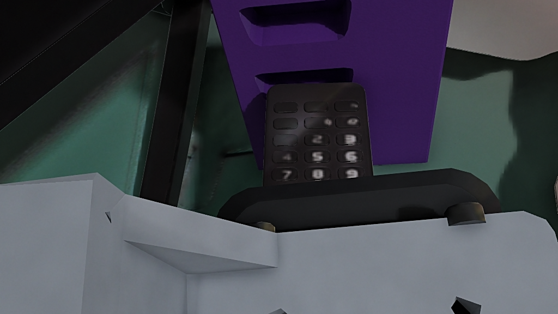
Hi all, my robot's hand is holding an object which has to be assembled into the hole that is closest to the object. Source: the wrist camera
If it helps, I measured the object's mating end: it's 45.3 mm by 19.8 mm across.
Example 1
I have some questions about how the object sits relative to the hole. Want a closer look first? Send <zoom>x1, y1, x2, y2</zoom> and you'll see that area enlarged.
<zoom>210, 0, 430, 220</zoom>
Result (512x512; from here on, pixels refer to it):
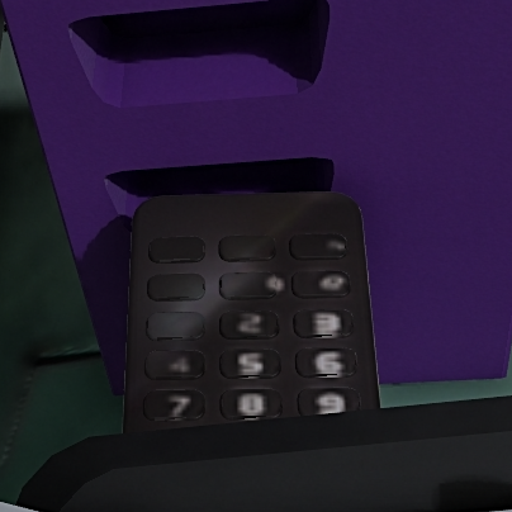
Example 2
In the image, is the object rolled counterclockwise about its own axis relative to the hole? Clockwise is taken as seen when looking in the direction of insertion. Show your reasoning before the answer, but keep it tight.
Across its leading end, its midline runs from [146, 222] to [346, 217]
Matched to the hole, that would run from [147, 227] to [346, 212]
So it's rolled about 5° clockwise
=> no
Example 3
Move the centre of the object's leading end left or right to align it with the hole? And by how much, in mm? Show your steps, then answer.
Leading end at [245, 220], hole at [221, 201]
Gap along the axis ≈ 3.4 mm
Pushed straight in, it lands at [245, 208]
Its miss has a component of 24.4 px right
Scale that way ≈ 4.86 px/mm
Offset = 24.4 / 4.86 = 5.0 mm
=> left, 5.0 mm
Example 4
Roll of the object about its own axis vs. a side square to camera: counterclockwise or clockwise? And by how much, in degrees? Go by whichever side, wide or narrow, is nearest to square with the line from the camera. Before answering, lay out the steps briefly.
Across its leading end, its midline runs from [146, 222] to [346, 217]
Square to the camera, that would run from [146, 223] to [346, 216]
So it's rolled about 1° clockwise
=> clockwise, 1 degree
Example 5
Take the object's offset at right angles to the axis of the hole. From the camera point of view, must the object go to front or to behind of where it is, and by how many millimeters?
To front, 1.9 mm
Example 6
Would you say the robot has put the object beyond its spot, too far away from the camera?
Yes
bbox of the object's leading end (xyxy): [144, 188, 349, 248]
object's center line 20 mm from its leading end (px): [247, 298]
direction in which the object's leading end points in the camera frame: [0.02, -0.84, 0.55]
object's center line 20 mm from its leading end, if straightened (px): [245, 293]
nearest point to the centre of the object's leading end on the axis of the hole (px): [221, 213]
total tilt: 4 degrees
